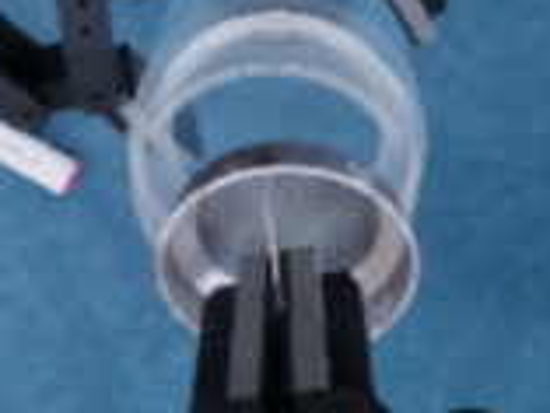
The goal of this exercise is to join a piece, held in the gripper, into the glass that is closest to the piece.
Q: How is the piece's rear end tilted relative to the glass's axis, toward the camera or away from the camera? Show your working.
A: If it were straight, the piece would be seen about 32° from end-on
It's seen about 39° from end-on
Its rear end leans 39 - 32 = 7° away from the camera, so its leading end points toward the camera
Answer: Away
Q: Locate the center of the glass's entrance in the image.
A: [272, 194]
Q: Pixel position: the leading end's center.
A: [286, 225]
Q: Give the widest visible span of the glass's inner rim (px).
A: 257 px
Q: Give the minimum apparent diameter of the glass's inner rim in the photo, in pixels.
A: 219 px
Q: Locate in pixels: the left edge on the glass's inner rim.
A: [144, 187]
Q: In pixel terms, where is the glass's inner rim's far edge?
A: [266, 299]
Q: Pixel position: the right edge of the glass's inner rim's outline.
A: [402, 202]
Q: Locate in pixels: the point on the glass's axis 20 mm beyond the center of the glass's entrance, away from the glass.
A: [268, 244]
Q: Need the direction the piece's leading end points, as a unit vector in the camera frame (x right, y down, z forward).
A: [0.06, -0.63, 0.78]
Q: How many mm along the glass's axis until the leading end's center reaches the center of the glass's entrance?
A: 12.4 mm
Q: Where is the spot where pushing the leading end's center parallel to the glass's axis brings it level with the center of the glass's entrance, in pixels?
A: [287, 195]
